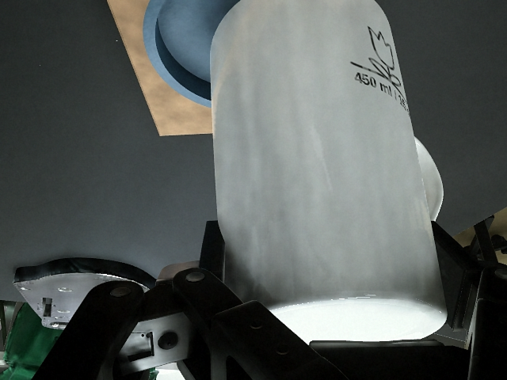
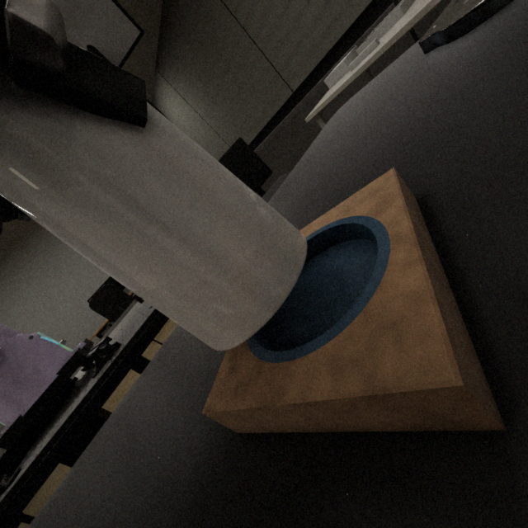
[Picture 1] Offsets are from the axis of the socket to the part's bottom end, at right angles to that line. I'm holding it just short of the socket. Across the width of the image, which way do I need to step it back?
To the left.
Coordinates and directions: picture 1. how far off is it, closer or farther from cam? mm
closer, 2.6 mm
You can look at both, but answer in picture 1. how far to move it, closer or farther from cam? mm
farther, 2.6 mm
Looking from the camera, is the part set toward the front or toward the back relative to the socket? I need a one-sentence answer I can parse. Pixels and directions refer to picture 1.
It is set toward the front.
